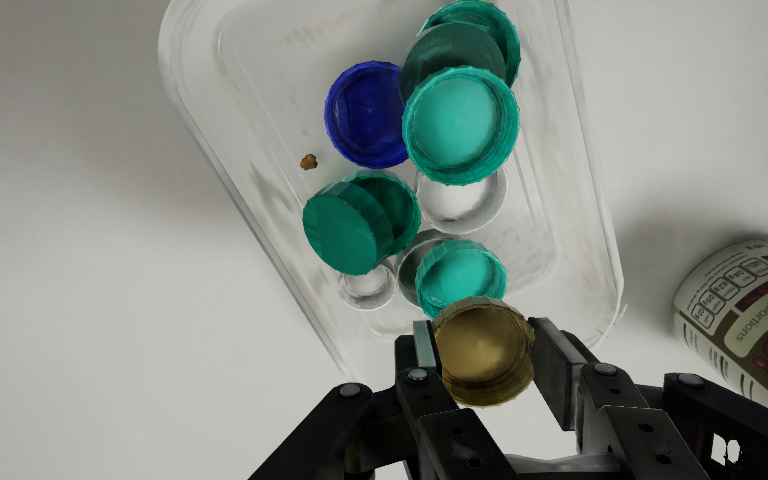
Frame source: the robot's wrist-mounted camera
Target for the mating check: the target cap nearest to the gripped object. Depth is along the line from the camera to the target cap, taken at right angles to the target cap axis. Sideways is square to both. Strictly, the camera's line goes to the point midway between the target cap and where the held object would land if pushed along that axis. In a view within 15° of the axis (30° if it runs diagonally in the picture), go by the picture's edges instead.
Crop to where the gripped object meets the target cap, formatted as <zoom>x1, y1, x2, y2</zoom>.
<zoom>370, 200, 610, 440</zoom>
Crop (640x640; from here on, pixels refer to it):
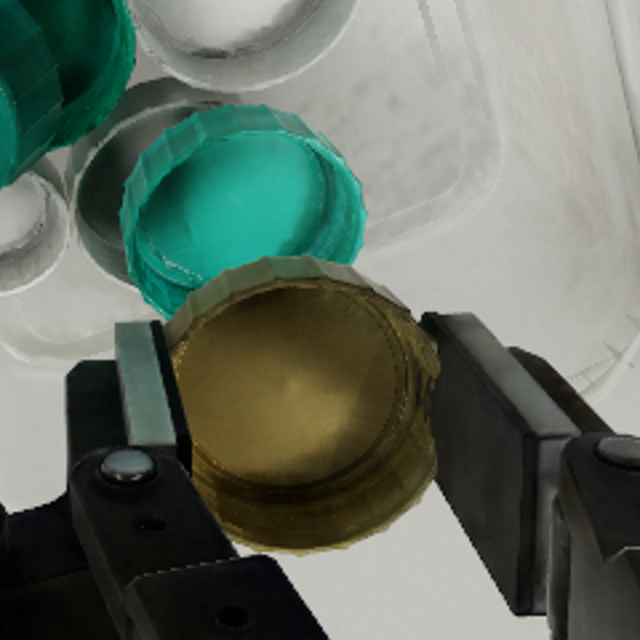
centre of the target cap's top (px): (248, 238)
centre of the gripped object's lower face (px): (285, 382)

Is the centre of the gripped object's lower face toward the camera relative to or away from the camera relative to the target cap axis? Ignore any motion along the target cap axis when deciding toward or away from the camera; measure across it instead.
away

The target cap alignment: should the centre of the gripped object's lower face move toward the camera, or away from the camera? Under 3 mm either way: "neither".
neither

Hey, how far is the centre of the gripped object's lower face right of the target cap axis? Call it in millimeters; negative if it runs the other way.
-4
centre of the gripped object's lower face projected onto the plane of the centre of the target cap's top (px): (232, 255)
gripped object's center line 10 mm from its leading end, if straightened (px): (305, 431)

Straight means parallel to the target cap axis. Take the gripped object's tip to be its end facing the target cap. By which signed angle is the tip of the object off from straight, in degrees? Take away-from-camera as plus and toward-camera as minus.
+15°

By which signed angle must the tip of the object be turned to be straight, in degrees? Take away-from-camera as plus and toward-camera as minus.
-15°
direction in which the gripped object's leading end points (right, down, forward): [0.02, -0.21, 0.98]
